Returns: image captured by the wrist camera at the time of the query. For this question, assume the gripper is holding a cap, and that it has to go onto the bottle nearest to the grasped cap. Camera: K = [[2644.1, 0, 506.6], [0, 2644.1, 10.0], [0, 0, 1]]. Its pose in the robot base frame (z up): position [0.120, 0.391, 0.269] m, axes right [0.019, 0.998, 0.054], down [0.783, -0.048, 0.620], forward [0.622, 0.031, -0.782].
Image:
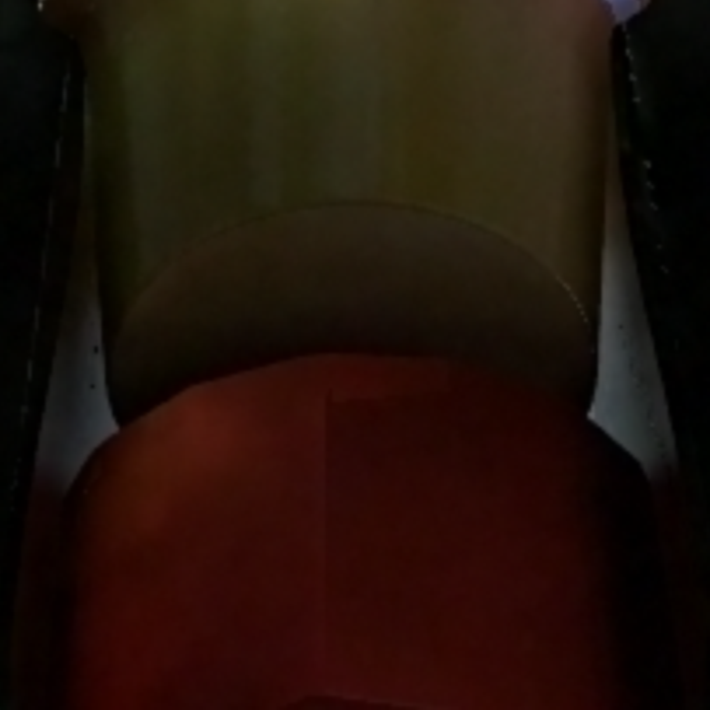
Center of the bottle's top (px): (353, 383)
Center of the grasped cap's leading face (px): (359, 571)
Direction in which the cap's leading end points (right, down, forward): [-0.06, -0.62, 0.78]
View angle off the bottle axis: 46°
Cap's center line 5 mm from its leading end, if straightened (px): (361, 680)
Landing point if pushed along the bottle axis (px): (359, 518)

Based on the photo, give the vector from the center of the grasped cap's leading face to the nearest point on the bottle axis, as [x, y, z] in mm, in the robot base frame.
[-7.5, 0.2, 0.0]

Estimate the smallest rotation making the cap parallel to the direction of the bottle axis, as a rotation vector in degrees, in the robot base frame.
[0, 0, 0]

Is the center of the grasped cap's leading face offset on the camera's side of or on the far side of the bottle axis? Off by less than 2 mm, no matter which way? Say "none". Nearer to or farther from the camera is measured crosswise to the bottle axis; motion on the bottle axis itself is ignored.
Far side

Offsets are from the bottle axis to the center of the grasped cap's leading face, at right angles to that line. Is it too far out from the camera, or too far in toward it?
Too far out from the camera, 7 mm.

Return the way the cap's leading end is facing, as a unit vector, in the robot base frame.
[-0.01, 0.00, -1.00]

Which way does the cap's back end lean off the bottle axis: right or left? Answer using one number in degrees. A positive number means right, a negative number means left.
0
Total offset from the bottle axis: 7 mm
